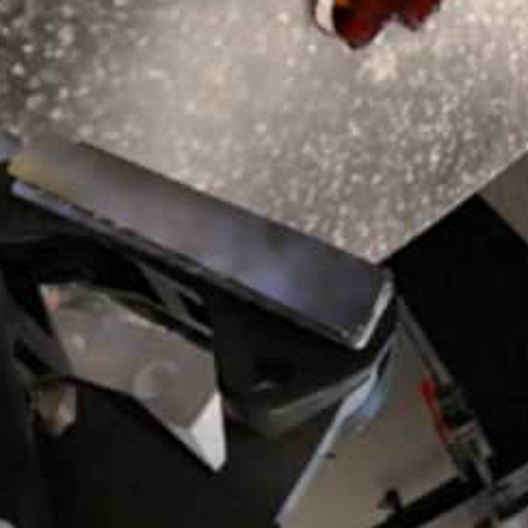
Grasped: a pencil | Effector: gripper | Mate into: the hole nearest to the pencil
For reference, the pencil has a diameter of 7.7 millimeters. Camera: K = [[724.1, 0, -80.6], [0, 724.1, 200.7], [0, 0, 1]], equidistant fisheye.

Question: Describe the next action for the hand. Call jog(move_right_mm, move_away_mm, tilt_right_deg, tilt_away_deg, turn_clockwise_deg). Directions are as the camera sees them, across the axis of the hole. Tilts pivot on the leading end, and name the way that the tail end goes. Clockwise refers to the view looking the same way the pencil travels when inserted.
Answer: jog(-4.5, -2.8, 0, 9, 0)
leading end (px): [51, 302]
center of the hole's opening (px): [65, 351]
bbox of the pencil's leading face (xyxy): [40, 292, 63, 312]
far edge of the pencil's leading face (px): [46, 295]
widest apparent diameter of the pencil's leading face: 26 px
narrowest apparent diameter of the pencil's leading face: 16 px
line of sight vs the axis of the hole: 55 degrees
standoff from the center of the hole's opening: 13.8 mm
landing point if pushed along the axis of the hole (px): [75, 337]
